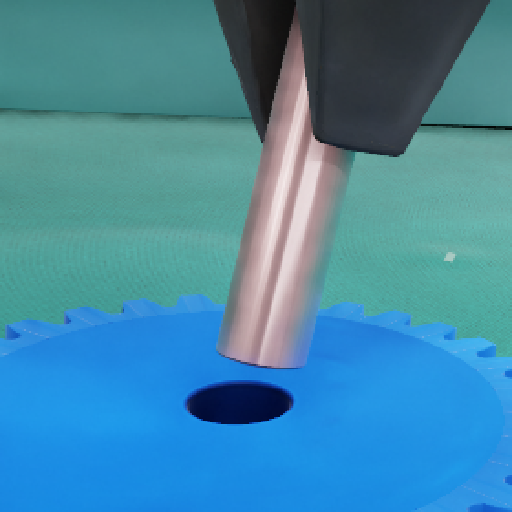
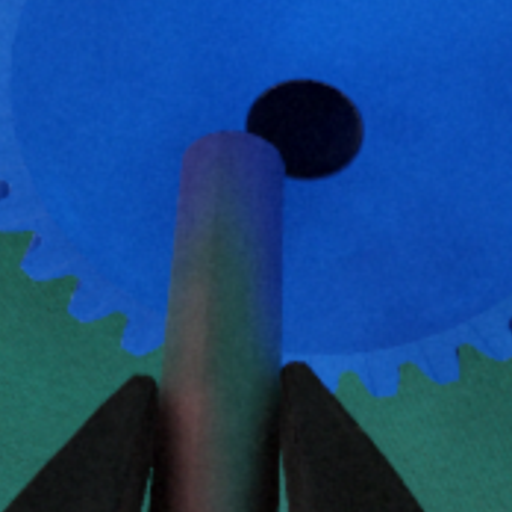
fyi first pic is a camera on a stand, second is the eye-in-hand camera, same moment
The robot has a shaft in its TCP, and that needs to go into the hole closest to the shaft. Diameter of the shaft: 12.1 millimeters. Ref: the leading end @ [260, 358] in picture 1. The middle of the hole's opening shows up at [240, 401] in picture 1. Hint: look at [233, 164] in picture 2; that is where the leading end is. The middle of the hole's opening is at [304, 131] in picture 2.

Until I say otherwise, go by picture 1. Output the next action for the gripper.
Tilt the shaft's back end 10° to the left and 10° toward the viewer, pivoting on its leading end. Shift the shaft 2.5 mm to the left and 7.4 mm away from the viewer. Then slide it straight in.
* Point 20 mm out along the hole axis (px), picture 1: [245, 269]
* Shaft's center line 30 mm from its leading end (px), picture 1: [310, 144]
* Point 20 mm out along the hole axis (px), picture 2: [291, 228]
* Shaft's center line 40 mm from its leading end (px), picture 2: [215, 475]
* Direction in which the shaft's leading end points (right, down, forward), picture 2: [0.03, -0.70, 0.72]
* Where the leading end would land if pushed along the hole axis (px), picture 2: [243, 121]
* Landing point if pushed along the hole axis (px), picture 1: [257, 423]
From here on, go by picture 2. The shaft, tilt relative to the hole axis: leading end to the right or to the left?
Left
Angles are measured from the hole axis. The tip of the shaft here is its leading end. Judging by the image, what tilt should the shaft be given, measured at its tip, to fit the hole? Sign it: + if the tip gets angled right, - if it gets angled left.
7°
